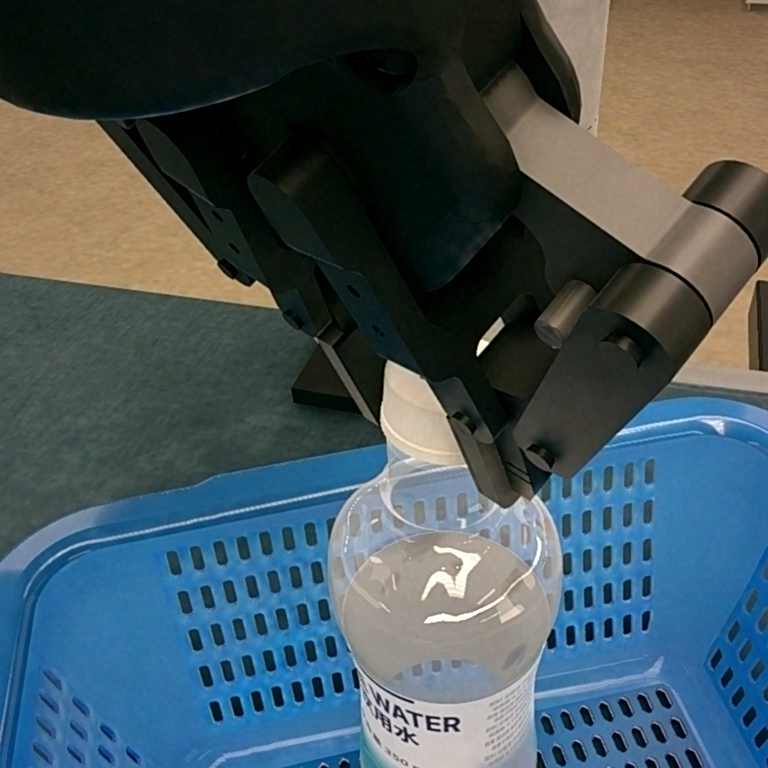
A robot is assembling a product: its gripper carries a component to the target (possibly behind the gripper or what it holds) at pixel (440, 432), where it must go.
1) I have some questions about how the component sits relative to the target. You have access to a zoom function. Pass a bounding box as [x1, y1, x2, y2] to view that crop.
[360, 300, 580, 520]
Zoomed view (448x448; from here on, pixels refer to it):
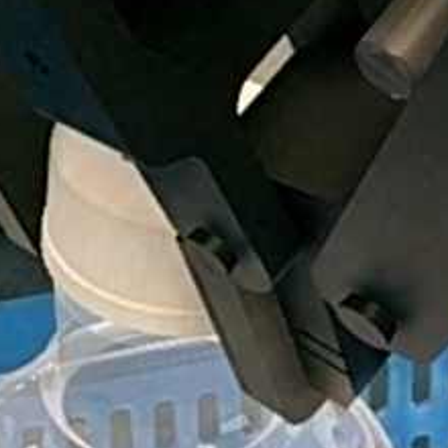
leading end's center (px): [178, 246]
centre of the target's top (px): [164, 270]
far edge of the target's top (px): [163, 198]
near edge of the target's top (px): [165, 350]
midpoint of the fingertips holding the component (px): [196, 241]
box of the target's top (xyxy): [54, 198, 276, 349]
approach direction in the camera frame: [0.06, 0.78, 0.63]
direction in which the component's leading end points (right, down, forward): [-0.02, 0.80, 0.60]
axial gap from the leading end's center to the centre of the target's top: 2 mm
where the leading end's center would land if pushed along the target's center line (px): [178, 258]
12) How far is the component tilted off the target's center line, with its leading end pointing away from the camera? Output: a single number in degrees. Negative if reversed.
-2
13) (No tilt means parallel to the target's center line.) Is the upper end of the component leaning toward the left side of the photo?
No
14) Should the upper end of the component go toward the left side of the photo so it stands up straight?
Yes
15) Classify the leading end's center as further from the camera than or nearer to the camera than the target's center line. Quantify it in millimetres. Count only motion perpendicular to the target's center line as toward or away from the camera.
2 mm further
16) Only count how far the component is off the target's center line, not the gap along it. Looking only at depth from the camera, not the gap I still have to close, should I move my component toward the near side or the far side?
Toward the near side.
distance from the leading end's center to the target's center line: 3 mm
